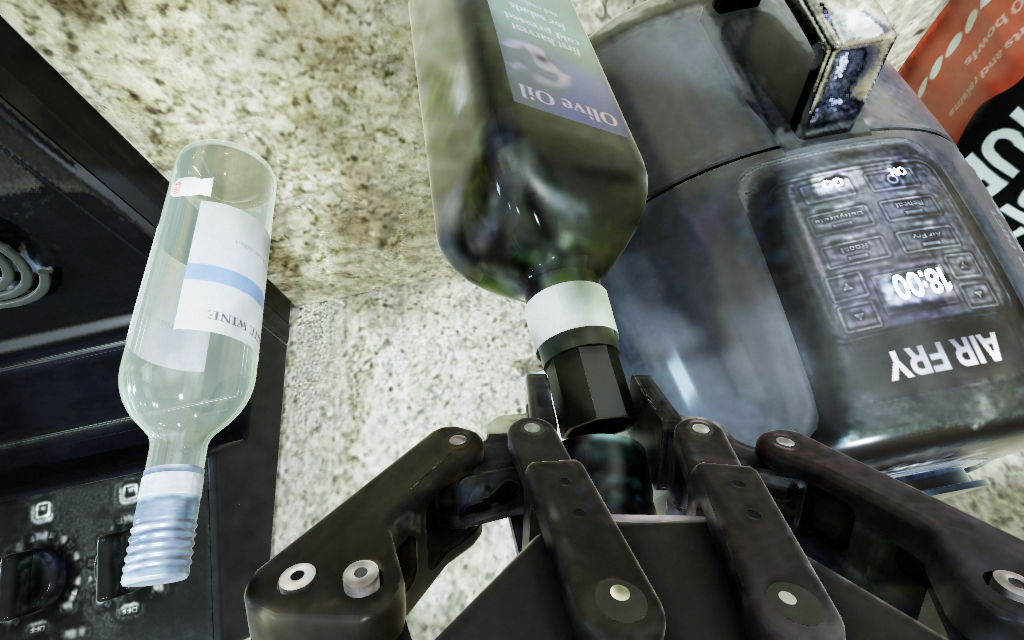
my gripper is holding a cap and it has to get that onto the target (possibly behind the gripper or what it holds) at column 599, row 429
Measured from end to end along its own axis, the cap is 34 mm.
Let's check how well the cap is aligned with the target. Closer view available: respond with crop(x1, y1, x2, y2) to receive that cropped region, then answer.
crop(520, 380, 680, 540)
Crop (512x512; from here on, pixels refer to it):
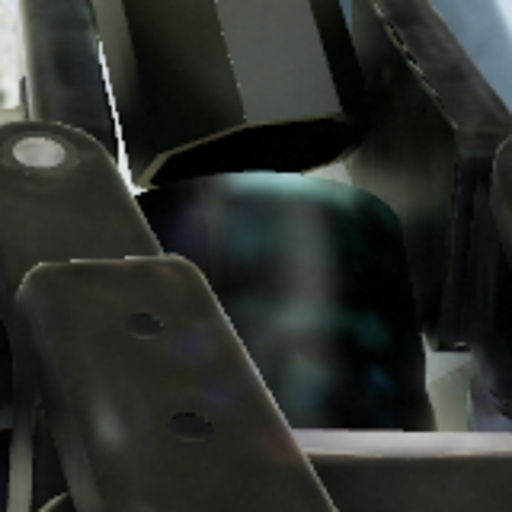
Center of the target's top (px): [254, 158]
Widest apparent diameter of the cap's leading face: 319 px
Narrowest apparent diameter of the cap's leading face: 134 px
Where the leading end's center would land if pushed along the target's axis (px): [217, 153]
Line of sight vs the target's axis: 74.9°
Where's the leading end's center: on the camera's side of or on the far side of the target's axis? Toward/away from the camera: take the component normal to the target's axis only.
Camera's side
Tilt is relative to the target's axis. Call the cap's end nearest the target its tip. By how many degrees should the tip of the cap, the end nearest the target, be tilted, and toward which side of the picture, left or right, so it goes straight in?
7.6° to the left
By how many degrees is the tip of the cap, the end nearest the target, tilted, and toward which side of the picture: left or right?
7.6° to the right
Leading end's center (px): [241, 244]
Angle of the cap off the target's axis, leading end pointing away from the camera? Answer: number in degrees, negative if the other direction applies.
12.0
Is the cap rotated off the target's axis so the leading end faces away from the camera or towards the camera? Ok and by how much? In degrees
Away, 12.0°
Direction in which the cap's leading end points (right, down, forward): [0.01, -0.76, 0.65]
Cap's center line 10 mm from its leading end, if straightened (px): [268, 349]
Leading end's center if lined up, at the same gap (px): [278, 247]
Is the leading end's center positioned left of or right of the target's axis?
Left
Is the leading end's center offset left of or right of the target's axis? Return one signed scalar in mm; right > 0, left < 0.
-3.5
